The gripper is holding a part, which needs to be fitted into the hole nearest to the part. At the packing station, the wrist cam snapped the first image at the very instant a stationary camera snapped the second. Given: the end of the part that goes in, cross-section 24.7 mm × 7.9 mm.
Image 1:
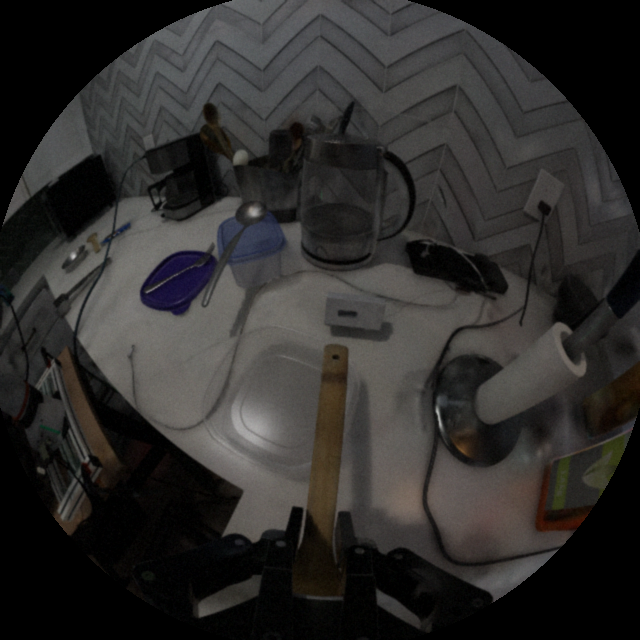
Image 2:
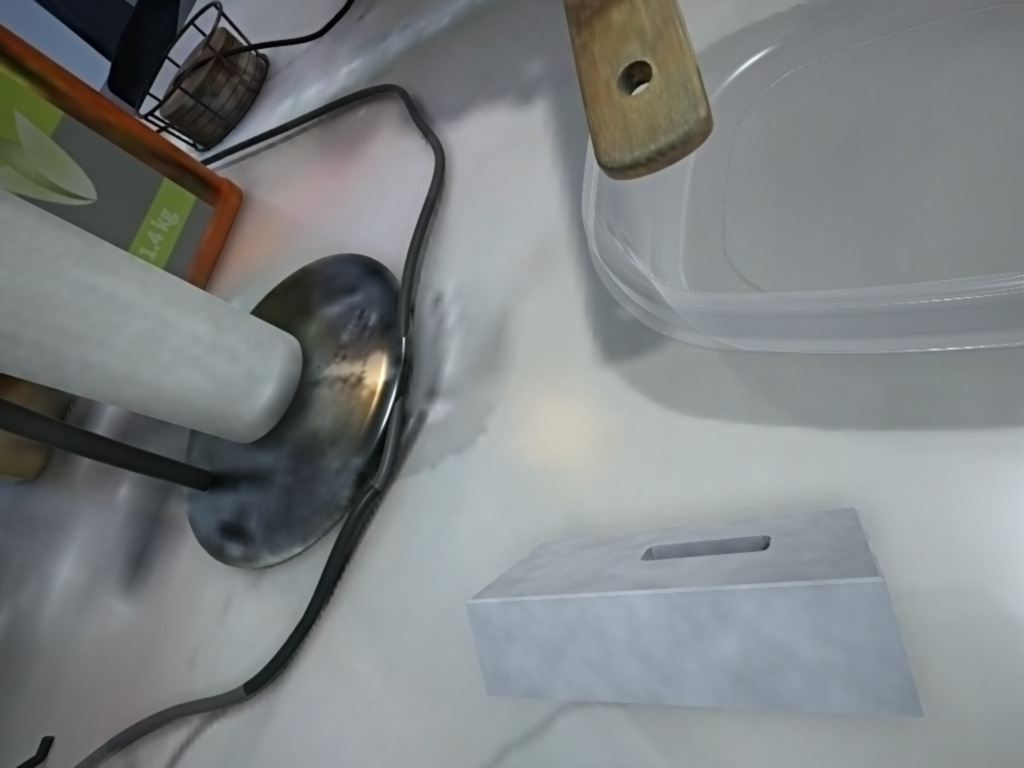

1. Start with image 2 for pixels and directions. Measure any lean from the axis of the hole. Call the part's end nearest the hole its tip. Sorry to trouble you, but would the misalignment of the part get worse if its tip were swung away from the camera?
No
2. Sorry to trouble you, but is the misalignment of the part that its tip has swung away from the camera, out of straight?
No
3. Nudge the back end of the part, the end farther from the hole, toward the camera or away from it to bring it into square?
Toward the camera
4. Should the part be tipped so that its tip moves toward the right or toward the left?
Its tip should move toward the right.
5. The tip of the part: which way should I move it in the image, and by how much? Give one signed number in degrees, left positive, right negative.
-2°
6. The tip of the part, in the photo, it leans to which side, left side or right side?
left
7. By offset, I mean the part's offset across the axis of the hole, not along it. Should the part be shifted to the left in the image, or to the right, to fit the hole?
It should be shifted to the left.
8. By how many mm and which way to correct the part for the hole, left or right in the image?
11.6 mm left
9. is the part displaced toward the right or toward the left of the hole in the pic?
toward the right
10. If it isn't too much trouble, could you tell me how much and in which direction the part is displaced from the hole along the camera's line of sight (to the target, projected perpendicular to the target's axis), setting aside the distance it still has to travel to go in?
3.7 mm toward the camera
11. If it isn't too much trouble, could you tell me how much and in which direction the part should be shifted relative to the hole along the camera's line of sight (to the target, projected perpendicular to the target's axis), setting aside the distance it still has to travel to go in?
3.7 mm away from the camera
